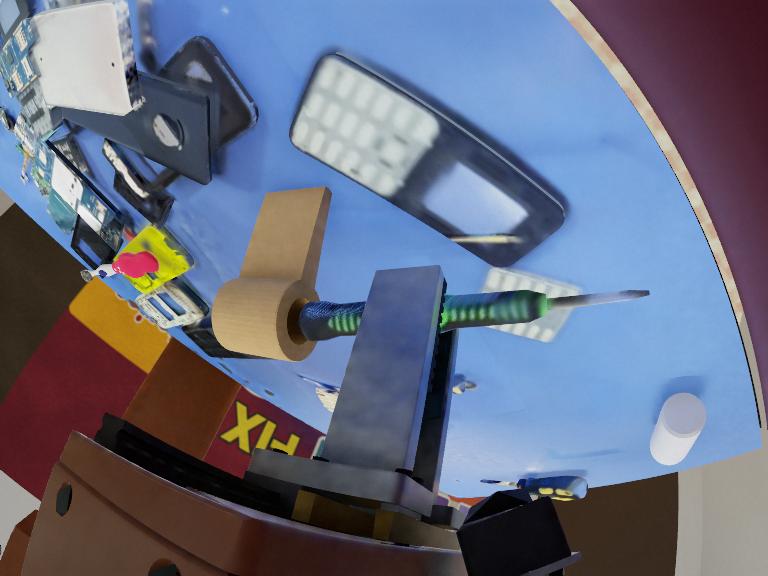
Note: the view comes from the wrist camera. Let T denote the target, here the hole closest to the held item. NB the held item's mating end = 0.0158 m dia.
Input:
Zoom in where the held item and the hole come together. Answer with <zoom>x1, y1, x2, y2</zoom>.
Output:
<zoom>270, 300, 380, 410</zoom>
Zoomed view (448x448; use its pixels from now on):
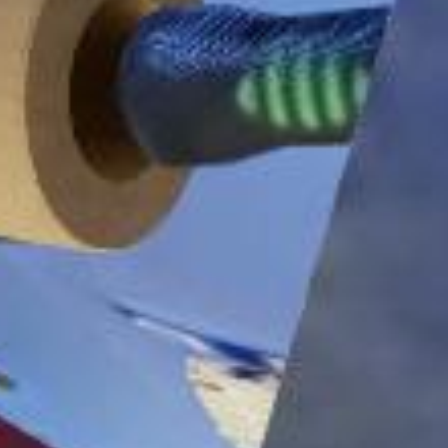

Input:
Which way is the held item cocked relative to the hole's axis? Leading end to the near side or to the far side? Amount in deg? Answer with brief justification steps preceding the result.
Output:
If it were straight, the held item would be seen about 57° from end-on
It's seen about 57° from end-on
Its rear end leans 57 - 57 = 0°
Final answer: 0 degrees

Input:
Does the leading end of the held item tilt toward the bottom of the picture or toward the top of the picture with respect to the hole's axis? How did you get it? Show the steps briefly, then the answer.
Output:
Leading end at [147, 89]
20 mm back along its center line: [325, 78]
If it were straight, that would be at [324, 106]
The difference has a component of 27.9 px toward the top of the picture
At about 10.64 px/mm, that's 27.9 / 10.64 = 2.6 mm
Its rear end leans asin(2.6 / 20) = 7° that way, so its leading end points toward the bottom of the picture
Final answer: Down
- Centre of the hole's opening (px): [126, 86]
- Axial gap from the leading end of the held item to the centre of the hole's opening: 2.2 mm
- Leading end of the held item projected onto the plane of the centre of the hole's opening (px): [128, 88]
